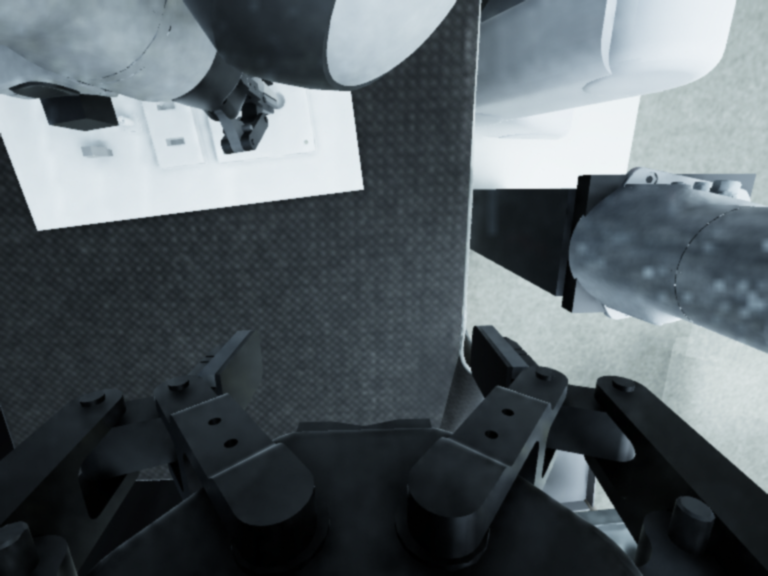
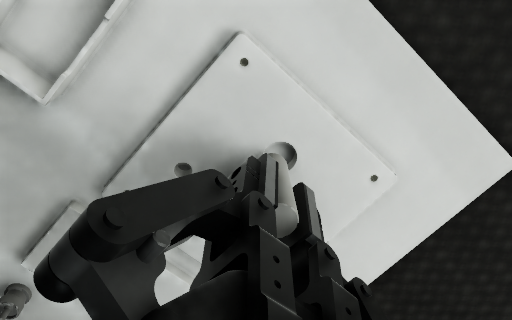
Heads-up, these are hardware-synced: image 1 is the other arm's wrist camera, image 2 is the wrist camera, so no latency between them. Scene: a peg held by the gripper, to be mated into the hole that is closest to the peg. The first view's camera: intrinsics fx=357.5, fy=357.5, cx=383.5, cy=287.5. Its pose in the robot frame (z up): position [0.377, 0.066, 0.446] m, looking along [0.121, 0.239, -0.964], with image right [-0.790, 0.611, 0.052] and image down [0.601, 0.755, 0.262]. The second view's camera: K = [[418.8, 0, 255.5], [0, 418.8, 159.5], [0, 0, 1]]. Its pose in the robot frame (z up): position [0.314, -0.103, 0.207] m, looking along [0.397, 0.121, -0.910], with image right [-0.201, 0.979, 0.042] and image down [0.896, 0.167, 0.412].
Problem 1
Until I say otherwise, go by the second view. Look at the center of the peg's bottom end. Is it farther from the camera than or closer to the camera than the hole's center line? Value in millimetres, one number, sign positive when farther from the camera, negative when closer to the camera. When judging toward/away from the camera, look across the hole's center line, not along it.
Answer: +2.8

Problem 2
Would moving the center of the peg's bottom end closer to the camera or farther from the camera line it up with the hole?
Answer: Closer
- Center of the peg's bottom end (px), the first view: [270, 99]
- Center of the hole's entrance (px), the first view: [276, 100]
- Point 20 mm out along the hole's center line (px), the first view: [271, 95]
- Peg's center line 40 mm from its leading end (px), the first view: [259, 88]
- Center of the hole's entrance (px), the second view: [279, 157]
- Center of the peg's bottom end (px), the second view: [271, 167]
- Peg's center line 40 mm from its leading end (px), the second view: [277, 209]
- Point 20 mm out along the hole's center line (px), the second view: [283, 175]
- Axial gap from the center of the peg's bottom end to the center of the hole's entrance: 3.2 mm
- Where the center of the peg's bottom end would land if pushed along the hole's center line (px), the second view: [270, 164]
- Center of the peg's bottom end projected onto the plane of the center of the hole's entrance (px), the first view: [271, 100]
